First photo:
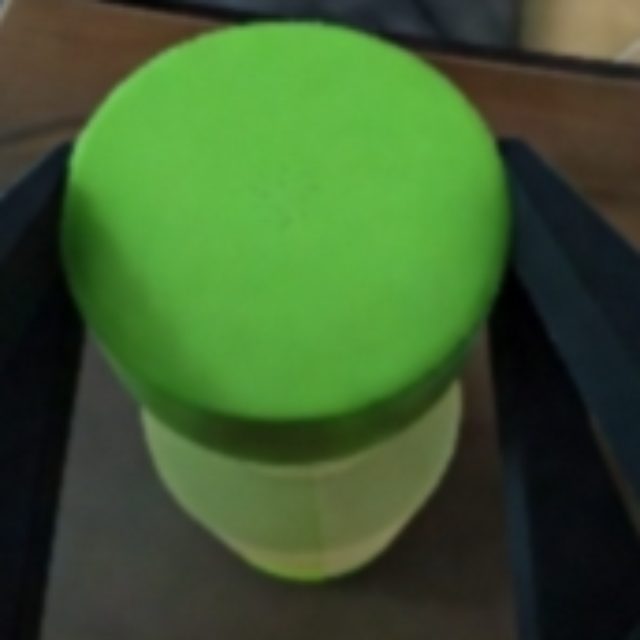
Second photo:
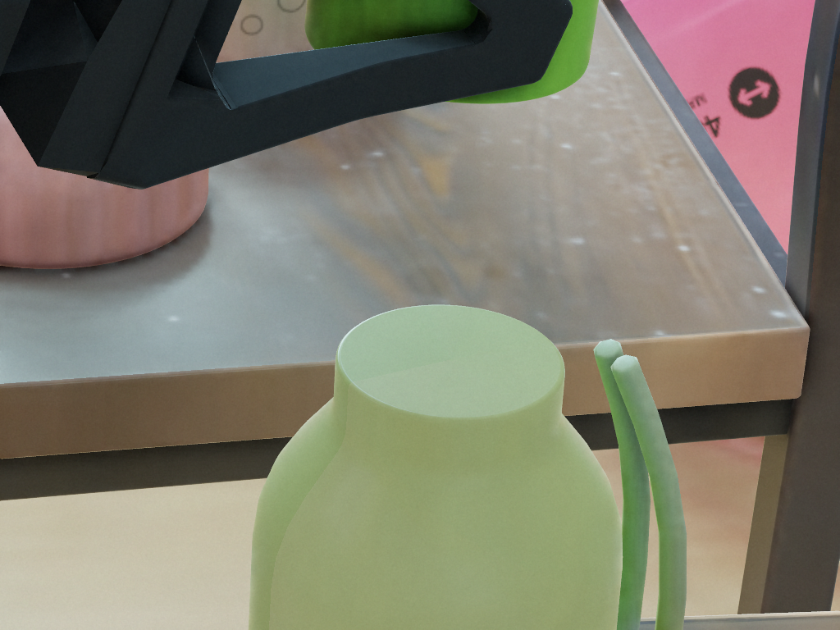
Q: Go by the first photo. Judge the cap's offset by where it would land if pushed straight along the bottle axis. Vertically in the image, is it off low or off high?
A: Low
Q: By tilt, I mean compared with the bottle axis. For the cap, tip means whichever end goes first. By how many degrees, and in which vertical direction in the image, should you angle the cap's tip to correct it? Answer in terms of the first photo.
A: 4° up
